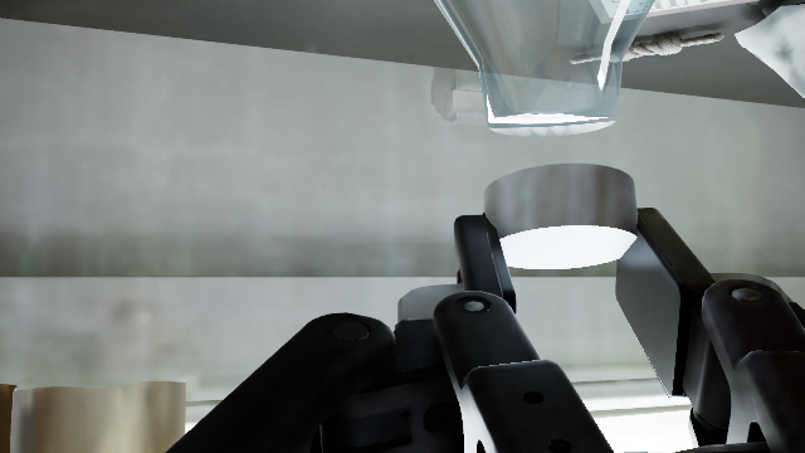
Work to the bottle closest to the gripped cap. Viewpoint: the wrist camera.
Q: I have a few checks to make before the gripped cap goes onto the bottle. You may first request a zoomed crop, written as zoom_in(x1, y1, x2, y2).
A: zoom_in(480, 40, 700, 260)
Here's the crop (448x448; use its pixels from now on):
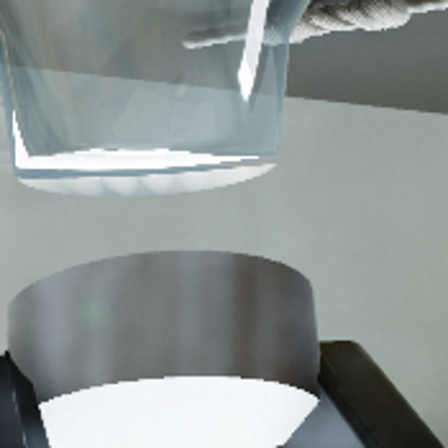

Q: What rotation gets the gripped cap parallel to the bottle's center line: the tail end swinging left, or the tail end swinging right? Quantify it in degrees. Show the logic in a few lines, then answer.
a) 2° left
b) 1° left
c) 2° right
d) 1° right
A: Leading end at (157, 307)
10 mm back along its center line: (164, 405)
If it were straight, that would be at (161, 409)
The difference has a component of 3.5 px right
At about 10.53 px/mm, that's 3.5 / 10.53 = 0.3 mm
Its tail end leans asin(0.3 / 10) = 2° that way, so its leading end points left
So: a

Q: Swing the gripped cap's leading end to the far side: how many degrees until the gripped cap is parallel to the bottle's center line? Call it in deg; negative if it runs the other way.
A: -11

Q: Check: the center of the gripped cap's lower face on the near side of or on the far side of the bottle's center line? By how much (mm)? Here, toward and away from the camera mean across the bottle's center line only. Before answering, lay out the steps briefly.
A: Leading end at (157, 307), bottle at (145, 167)
Gap along the axis ≈ 12.8 mm
Pushed straight on, it lands at (152, 179)
Its miss has a component of 12.4 px to the far side
Scale that way ≈ 2.36 px/mm
Offset = 12.4 / 2.36 = 5.3 mm
So: far side, 5.3 mm
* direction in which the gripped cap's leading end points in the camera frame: [-0.01, -0.95, 0.31]
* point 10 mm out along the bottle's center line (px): (149, 270)
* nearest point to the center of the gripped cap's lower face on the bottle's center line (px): (150, 299)
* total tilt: 12°
